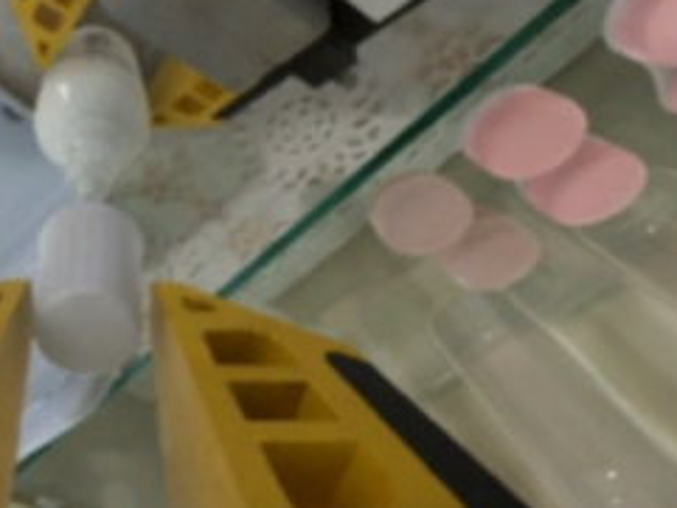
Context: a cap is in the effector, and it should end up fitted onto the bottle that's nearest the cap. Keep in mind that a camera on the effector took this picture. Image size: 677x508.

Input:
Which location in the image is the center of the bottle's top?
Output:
[91, 198]
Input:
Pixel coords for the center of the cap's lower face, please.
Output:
[90, 246]
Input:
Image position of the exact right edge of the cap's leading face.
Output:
[141, 247]
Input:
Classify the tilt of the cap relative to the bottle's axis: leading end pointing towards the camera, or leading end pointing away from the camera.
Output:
Away
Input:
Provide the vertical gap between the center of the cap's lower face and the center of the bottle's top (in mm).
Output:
23.3 mm
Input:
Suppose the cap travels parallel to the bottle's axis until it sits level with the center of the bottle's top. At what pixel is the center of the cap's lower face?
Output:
[92, 193]
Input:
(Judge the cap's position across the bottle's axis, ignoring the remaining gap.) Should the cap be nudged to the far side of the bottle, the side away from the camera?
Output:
Yes
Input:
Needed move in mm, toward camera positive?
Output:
-1.7 mm
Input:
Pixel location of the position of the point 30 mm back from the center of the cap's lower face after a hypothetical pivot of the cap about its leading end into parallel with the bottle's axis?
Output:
[87, 350]
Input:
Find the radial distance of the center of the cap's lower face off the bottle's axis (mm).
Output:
1.7 mm
